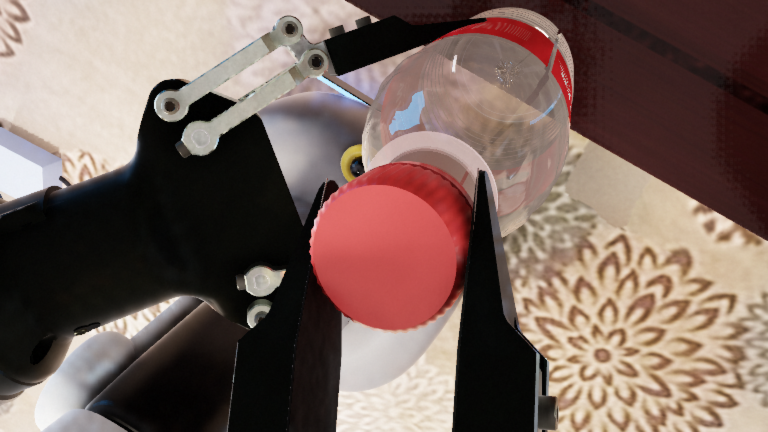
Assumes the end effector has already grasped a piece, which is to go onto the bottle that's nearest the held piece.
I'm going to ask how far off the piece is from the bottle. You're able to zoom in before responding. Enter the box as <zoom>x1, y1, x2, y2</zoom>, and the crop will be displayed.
<zoom>270, 20, 560, 310</zoom>
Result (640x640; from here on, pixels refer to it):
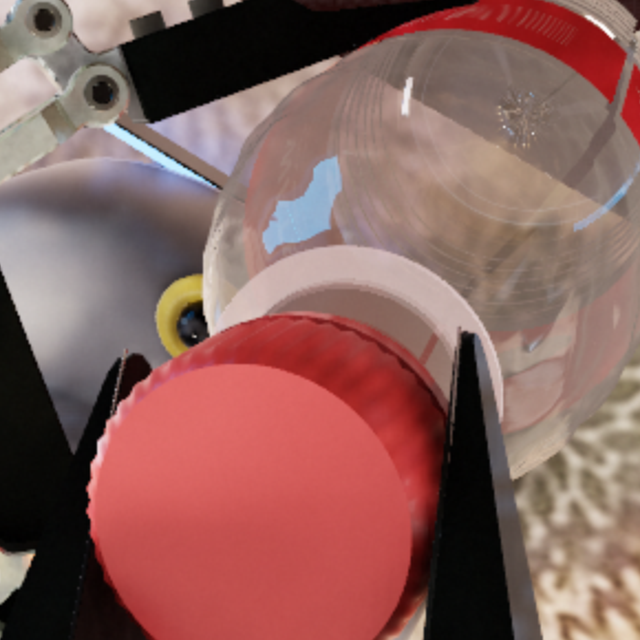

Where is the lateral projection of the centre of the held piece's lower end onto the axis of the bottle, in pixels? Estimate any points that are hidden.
(298, 474)

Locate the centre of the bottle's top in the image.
(347, 398)

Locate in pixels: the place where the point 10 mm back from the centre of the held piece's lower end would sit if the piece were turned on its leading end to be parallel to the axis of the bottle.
(277, 518)

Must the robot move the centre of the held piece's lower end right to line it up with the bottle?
no

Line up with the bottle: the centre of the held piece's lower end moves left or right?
left

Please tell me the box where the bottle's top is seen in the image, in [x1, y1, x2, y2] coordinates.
[204, 251, 500, 536]

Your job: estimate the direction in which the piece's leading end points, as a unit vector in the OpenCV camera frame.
[0.31, -0.23, 0.92]

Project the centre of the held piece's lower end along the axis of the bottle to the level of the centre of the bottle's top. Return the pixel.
(355, 397)

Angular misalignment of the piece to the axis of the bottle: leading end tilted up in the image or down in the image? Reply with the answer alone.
down

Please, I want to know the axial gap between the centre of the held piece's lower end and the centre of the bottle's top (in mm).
20.9

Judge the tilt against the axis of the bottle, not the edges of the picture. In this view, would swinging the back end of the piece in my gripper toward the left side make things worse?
Yes

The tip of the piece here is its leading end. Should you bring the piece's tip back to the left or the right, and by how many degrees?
The left, 2°

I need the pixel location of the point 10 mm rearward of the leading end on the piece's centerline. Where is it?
(274, 502)

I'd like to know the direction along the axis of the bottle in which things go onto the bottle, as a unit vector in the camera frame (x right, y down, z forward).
[0.28, -0.36, 0.89]

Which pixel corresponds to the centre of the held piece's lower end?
(306, 473)
